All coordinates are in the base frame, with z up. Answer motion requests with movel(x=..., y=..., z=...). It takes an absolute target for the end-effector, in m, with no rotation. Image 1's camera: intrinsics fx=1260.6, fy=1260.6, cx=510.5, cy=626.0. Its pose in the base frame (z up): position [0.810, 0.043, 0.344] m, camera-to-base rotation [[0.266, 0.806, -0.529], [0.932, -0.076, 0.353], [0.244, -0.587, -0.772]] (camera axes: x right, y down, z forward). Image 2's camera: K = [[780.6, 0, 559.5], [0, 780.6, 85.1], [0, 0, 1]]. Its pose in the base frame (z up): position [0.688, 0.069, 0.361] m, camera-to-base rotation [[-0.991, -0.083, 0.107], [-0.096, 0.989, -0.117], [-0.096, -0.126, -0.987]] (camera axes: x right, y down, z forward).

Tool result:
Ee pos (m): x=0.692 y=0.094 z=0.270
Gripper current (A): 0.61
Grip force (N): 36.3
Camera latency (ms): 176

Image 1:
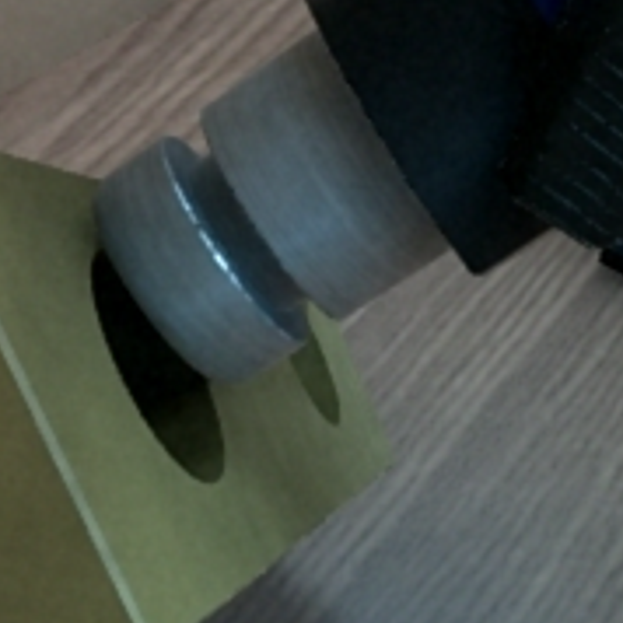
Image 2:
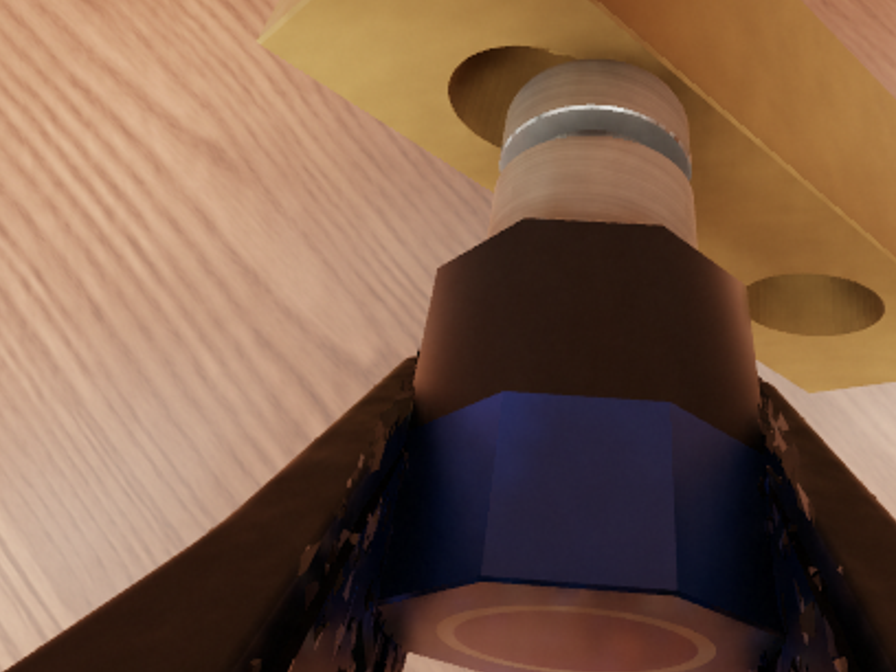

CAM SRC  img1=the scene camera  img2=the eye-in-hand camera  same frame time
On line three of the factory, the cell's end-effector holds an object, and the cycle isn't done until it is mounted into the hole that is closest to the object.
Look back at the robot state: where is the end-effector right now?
x=0.692 y=0.094 z=0.270

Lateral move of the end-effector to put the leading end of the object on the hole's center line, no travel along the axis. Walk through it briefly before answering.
Now at x=0.692 y=0.094 z=0.270
Move by x=0.009 y=0.001 z=-0.002
x: 0.692 + 0.009 = 0.701
y: 0.094 + 0.001 = 0.095
z: 0.270 - 0.002 = 0.268
Answer: movel(x=0.701, y=0.095, z=0.268)
